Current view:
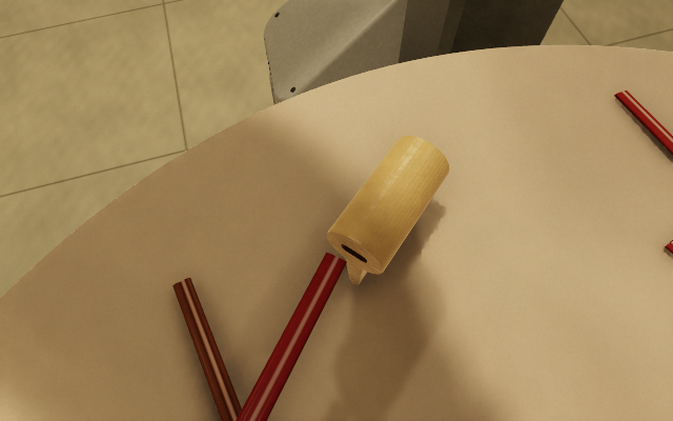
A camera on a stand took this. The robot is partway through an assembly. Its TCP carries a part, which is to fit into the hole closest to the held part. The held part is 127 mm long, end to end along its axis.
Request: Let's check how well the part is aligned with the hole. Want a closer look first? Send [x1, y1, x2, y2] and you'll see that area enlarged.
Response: [260, 200, 420, 360]
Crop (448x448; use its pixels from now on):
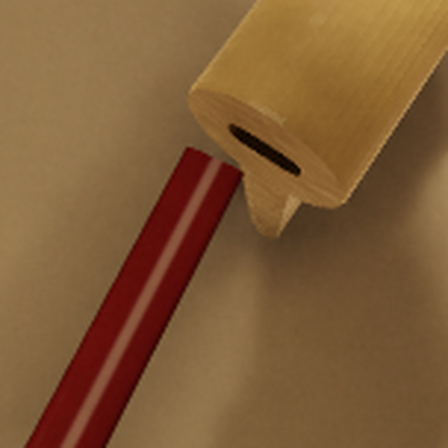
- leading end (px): x=214, y=161
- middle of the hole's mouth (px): x=264, y=149
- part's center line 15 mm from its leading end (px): x=139, y=305
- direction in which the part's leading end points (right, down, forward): [0.44, -0.79, 0.43]
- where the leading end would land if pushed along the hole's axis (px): x=240, y=125
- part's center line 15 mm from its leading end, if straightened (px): x=118, y=293
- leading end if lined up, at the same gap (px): x=238, y=185

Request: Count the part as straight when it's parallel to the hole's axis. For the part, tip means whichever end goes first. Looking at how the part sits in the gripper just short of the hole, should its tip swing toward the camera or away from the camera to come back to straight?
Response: Its tip should swing 4.3° toward the camera.

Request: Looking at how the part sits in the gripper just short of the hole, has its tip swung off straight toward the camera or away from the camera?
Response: Its tip has swung 4.3° away from the camera.

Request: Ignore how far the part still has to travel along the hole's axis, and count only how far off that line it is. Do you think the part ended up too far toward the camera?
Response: Yes

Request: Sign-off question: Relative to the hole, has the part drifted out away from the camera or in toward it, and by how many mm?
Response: In toward the camera, 2.0 mm
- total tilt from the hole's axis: 9.2°
